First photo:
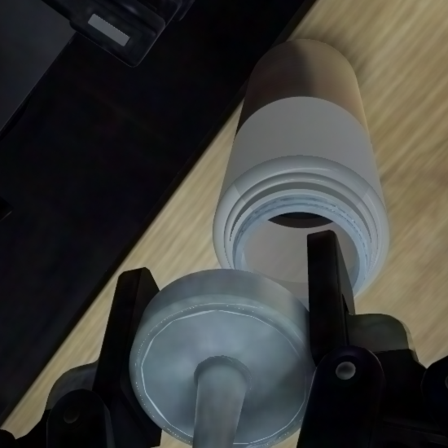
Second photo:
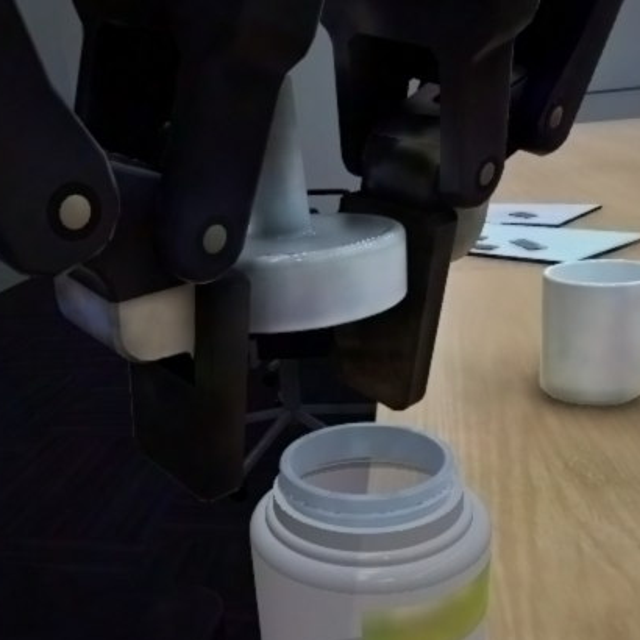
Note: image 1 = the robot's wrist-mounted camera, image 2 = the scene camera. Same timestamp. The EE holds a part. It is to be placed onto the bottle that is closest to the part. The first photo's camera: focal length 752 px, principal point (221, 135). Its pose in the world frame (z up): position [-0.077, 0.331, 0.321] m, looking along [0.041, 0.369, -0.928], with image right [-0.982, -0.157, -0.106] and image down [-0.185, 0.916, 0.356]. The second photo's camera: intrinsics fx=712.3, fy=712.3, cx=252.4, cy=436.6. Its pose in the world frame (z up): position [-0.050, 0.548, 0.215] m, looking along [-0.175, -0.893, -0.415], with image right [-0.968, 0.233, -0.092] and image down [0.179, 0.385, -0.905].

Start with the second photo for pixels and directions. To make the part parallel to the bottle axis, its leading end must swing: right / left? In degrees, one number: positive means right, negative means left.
-0.2
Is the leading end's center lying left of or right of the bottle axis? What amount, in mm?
left, 12.9 mm
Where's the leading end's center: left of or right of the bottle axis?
left
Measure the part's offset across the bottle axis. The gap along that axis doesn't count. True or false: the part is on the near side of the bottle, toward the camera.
True
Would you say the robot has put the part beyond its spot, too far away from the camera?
No
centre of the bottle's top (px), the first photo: (299, 264)
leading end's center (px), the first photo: (228, 347)
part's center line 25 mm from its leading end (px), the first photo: (214, 431)
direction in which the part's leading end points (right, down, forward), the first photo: [0.11, -0.36, 0.93]
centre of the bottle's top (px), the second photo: (365, 456)
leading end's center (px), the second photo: (286, 297)
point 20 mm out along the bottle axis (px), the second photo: (362, 359)
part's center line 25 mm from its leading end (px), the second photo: (273, 138)
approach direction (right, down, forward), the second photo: [0.09, 0.91, 0.41]
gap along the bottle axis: 34.4 mm
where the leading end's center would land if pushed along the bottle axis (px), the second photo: (299, 477)
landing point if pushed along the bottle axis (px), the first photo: (241, 265)
